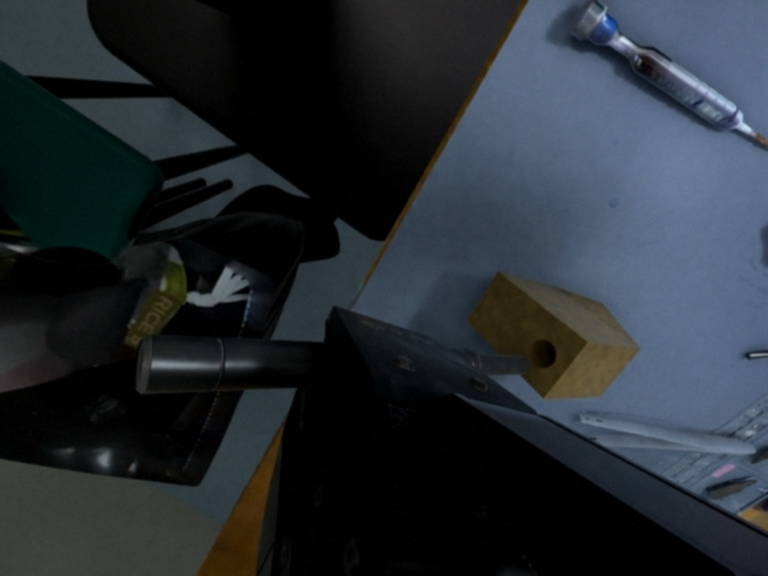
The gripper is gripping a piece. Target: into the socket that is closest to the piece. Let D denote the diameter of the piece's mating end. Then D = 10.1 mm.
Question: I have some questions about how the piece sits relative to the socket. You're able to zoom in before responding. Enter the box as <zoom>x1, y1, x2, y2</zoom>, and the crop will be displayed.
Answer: <zoom>440, 290, 580, 430</zoom>
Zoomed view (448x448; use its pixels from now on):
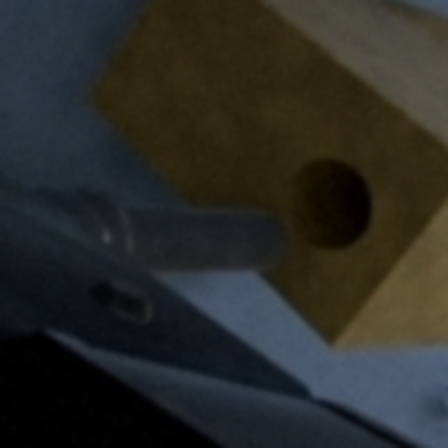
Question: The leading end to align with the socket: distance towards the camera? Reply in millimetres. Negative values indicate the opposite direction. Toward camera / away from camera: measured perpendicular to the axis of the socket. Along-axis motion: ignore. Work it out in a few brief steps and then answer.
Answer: Leading end at (266, 240), socket at (328, 204)
Gap along the axis ≈ 13.8 mm
Pushed straight in, it lands at (333, 243)
Its miss has a component of 5.2 px closer to the camera
Scale that way ≈ 7.82 px/mm
Offset = 5.2 / 7.82 = 0.7 mm
Answer: -0.7
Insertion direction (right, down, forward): [0.79, 0.14, 0.60]
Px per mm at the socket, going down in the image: 8.4
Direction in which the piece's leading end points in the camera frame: [0.78, 0.12, 0.62]
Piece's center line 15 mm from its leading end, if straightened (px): (184, 236)
